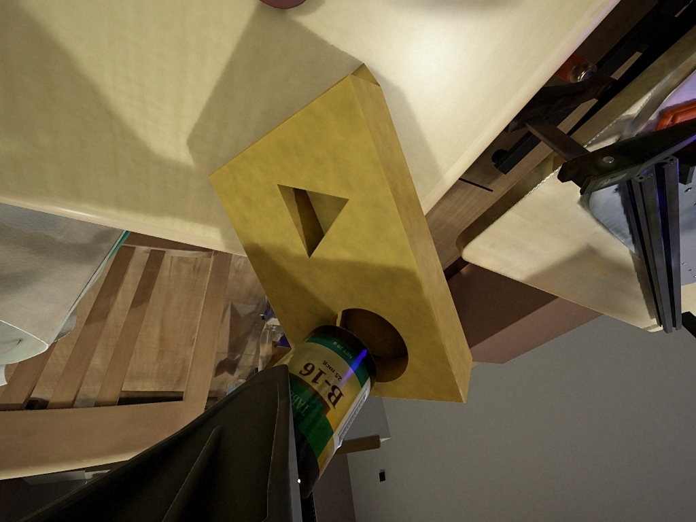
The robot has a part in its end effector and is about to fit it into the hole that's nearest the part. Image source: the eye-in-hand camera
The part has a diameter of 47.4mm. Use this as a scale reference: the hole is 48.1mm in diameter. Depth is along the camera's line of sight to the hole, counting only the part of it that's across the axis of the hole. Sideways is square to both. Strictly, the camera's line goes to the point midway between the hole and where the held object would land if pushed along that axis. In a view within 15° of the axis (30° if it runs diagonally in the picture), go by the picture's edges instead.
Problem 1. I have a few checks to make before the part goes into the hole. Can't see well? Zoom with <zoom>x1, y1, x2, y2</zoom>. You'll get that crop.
<zoom>220, 200, 450, 430</zoom>
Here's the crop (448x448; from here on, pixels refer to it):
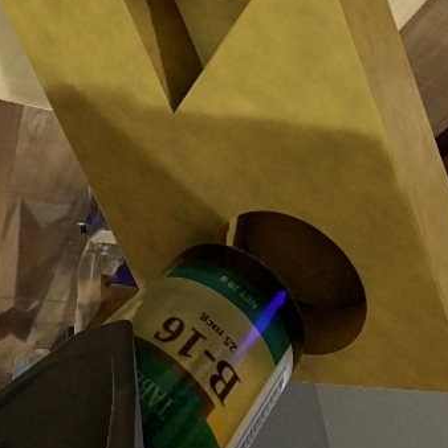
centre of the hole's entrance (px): (283, 285)
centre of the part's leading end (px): (237, 307)
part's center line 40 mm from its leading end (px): (154, 407)
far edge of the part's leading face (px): (210, 346)
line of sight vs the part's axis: 49.7°

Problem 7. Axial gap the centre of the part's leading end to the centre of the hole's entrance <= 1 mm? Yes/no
yes
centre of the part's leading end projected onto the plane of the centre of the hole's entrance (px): (238, 305)

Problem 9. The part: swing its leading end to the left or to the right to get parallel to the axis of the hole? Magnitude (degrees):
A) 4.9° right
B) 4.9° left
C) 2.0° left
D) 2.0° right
C

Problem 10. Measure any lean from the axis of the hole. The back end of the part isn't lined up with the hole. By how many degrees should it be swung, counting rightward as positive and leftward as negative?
+2.0°

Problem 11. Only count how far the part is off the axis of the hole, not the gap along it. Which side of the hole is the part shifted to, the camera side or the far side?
The far side, 18.7 mm.

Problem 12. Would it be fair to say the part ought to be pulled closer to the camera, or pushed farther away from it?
pulled

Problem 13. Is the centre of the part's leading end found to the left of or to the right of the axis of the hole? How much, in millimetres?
left, 7.2 mm

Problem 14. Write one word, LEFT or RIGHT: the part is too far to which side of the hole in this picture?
LEFT

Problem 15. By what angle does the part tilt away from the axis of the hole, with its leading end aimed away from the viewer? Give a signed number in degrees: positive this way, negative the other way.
0.9
